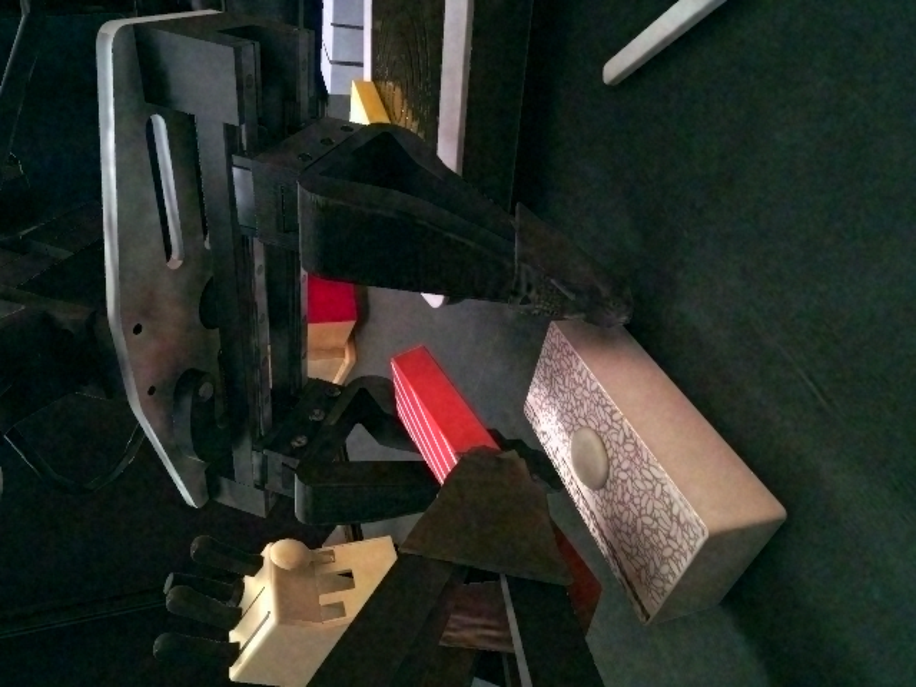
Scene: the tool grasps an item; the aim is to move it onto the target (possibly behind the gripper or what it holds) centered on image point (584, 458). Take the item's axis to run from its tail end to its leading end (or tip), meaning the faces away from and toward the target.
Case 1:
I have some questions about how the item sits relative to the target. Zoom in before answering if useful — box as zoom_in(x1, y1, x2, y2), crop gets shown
zoom_in(240, 137, 790, 687)
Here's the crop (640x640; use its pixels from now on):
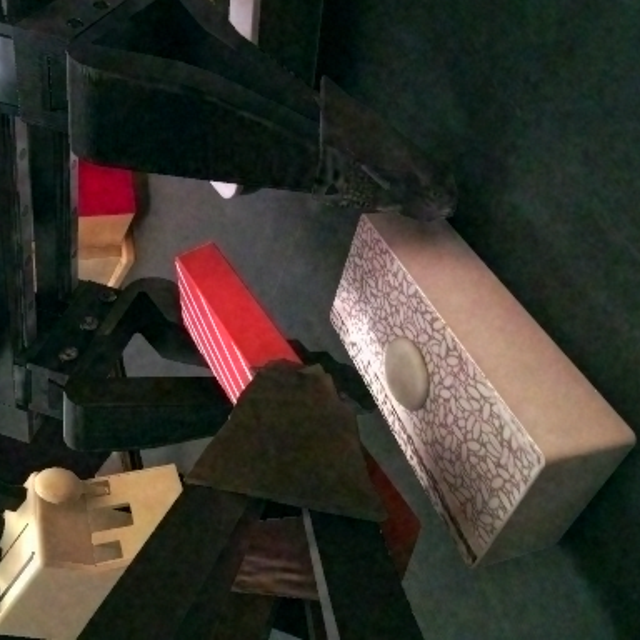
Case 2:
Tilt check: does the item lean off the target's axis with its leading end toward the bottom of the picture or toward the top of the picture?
Up
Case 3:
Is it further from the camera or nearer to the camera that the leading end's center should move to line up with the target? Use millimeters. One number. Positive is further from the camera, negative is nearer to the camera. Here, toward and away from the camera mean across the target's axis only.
-3.4
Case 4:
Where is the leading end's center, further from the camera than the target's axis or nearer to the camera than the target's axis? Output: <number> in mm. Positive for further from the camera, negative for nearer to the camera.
3.4
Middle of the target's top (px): (400, 374)
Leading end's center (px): (296, 390)
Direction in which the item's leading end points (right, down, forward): [0.87, -0.34, 0.35]
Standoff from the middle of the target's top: 23.0 mm
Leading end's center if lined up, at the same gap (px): (302, 391)
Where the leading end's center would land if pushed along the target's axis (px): (392, 374)
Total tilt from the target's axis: 16°
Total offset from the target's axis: 3.4 mm
